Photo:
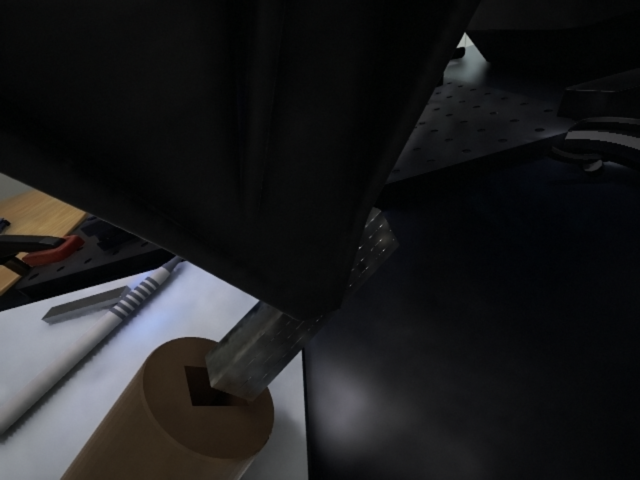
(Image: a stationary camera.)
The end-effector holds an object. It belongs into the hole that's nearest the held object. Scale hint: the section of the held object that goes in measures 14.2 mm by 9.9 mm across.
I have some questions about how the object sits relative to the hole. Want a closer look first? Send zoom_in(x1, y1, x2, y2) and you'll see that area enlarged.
zoom_in(150, 280, 330, 460)
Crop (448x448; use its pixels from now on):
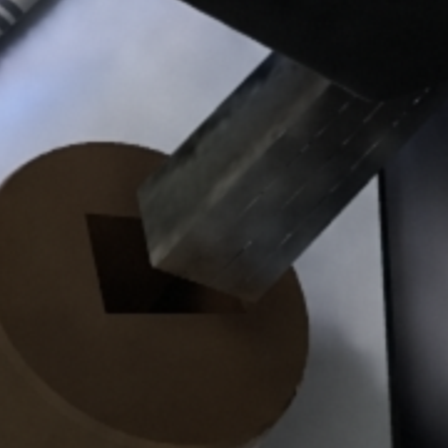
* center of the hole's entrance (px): (166, 263)
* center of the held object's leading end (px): (194, 248)
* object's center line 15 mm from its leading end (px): (298, 140)
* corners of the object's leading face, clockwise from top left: (134, 191), (230, 230), (254, 305), (148, 271)
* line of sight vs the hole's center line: 54 degrees
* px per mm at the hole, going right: 9.4
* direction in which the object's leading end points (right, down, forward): [-0.70, 0.71, -0.10]
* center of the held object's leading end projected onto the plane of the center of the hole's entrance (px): (170, 281)
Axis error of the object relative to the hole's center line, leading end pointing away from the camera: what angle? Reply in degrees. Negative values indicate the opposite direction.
-7
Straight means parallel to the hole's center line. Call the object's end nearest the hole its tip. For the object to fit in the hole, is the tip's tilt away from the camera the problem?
No
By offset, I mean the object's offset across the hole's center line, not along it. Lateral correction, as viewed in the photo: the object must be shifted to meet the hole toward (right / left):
Left
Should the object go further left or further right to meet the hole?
left
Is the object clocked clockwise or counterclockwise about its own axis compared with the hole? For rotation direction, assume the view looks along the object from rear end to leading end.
clockwise
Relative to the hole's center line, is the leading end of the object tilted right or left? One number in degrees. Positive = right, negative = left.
-8
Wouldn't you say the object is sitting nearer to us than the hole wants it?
Yes
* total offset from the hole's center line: 2.2 mm
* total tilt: 11 degrees
